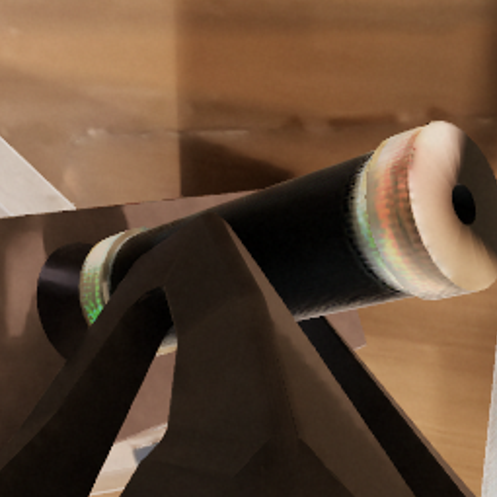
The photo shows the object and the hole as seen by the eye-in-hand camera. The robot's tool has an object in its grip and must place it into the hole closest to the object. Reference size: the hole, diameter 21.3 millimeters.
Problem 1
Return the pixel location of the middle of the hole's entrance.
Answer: (89, 306)

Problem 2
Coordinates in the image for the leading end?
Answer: (127, 297)

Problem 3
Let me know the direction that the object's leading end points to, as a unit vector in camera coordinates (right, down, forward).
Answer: [-0.70, 0.22, 0.68]

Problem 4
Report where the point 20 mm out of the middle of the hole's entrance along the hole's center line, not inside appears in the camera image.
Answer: (178, 276)

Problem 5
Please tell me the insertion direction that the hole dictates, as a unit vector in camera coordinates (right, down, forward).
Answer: [-0.75, 0.27, 0.61]

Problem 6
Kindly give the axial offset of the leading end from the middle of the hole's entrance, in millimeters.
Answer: 5.6 mm

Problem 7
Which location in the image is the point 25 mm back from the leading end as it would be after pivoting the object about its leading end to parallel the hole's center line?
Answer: (246, 258)

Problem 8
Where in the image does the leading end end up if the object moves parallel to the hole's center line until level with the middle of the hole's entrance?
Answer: (104, 305)

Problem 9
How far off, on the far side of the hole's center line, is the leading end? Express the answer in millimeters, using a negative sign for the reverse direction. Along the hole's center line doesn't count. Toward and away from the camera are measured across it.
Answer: +3.3

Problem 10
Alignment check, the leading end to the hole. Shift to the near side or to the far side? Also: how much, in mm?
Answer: near side, 3.3 mm

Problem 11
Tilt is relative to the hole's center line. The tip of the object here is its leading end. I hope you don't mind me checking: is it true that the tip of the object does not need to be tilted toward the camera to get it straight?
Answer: No

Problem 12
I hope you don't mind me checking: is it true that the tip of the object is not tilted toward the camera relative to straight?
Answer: Yes

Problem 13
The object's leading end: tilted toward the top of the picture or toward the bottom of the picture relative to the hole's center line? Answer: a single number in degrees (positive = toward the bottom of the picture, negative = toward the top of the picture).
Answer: -2

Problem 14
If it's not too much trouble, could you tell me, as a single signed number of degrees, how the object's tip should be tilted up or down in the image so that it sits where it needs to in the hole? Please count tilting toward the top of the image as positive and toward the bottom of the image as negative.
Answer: -2°
